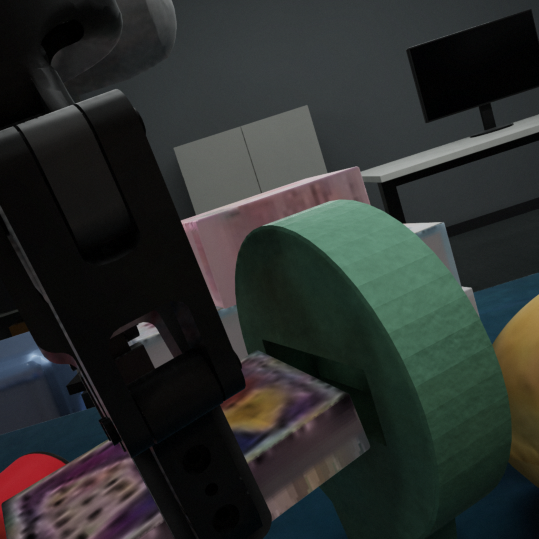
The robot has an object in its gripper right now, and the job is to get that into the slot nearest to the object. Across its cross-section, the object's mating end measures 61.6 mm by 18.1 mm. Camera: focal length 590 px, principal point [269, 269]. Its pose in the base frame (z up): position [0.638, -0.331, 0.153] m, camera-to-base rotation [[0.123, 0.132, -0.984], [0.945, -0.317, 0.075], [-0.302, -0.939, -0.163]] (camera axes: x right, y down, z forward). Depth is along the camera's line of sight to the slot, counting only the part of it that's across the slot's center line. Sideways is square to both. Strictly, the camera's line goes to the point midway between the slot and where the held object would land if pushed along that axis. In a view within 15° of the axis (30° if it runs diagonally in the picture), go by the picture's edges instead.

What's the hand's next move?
Tilt the object's rear end 6 degrees toward the top of the picture and 3 degrees toward the viewer, pivoting on its leading end. Turn it 3 degrees anticlockwise, as seen from its rear end. Move the object 3 mm away from the viewer. Then push it straight in.
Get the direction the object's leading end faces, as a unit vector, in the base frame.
[-0.32, 0.94, 0.11]
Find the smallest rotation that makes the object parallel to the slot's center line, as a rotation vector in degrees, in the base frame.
[-6, -2, 0]
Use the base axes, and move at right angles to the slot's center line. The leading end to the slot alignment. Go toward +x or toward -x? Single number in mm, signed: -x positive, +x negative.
2
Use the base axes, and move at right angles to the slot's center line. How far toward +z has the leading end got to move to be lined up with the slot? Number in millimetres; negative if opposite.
-1
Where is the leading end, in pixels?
[308, 390]
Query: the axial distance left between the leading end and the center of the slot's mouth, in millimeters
4 mm
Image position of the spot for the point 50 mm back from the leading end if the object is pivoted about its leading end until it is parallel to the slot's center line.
[164, 464]
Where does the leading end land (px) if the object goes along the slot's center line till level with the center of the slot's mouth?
[318, 385]
